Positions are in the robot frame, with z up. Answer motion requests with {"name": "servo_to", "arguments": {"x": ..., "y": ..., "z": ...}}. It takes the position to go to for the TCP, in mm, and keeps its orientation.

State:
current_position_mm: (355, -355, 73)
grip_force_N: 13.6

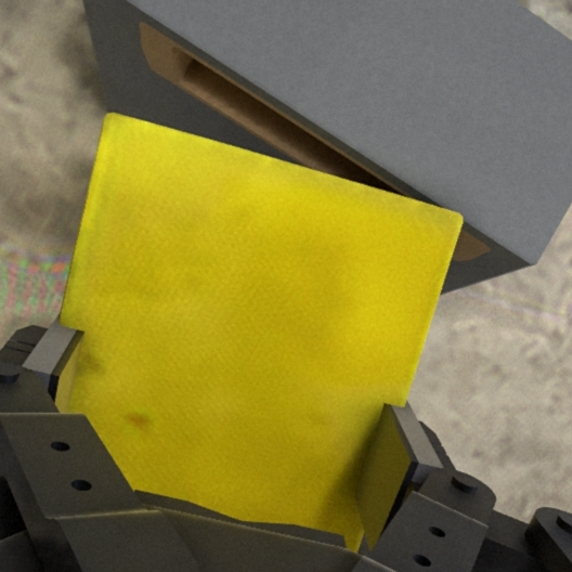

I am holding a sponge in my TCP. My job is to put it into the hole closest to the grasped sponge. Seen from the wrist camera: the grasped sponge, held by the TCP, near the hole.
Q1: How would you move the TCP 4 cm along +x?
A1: {"name": "servo_to", "arguments": {"x": 395, "y": -355, "z": 73}}
